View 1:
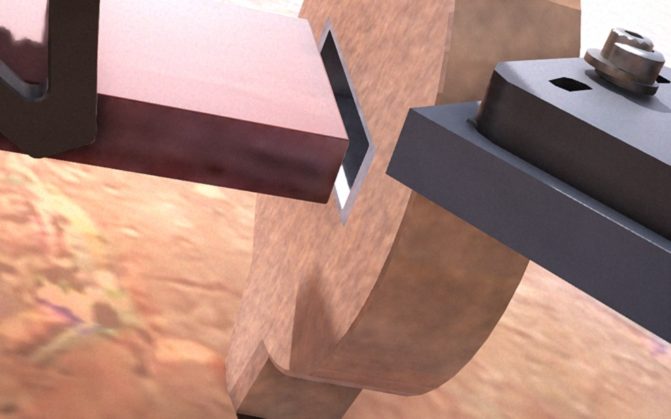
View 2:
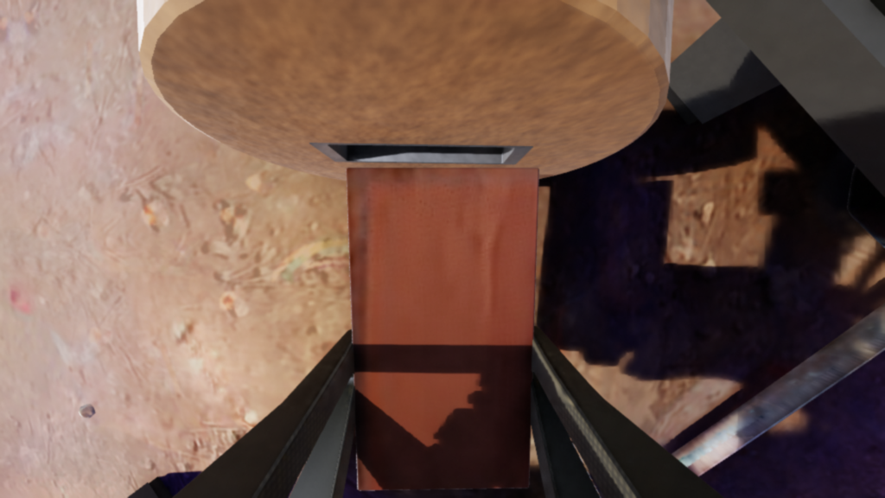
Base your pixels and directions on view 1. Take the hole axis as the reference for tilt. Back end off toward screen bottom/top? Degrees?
Toward screen bottom, 3°
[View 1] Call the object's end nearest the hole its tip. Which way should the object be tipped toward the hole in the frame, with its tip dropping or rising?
dropping
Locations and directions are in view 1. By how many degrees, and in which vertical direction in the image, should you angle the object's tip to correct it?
3° down
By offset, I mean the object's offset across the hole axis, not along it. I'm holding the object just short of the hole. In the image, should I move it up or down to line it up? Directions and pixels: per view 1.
down
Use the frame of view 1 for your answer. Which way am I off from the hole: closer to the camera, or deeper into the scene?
Closer to the camera.
